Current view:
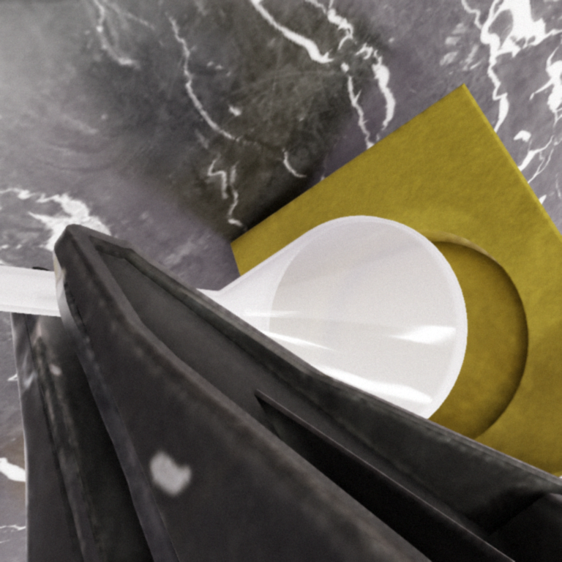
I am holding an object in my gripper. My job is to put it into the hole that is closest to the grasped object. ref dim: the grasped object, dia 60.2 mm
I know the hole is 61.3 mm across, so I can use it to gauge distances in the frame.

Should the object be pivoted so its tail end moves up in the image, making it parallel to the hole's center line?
Yes

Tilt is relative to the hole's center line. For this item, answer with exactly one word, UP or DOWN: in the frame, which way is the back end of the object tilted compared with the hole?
DOWN

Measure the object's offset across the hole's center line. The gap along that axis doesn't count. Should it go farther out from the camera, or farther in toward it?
Farther in toward the camera, 11 mm.

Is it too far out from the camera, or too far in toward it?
Too far out from the camera, 11 mm.
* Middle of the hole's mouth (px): [406, 337]
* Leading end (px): [356, 327]
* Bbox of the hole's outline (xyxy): [308, 229, 527, 456]
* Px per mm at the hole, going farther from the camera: 3.5
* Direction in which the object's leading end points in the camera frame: [0.58, 0.12, 0.81]
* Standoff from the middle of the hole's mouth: 8 mm
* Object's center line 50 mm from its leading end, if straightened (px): [244, 285]
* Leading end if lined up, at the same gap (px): [395, 333]
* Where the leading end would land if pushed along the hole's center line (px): [368, 331]
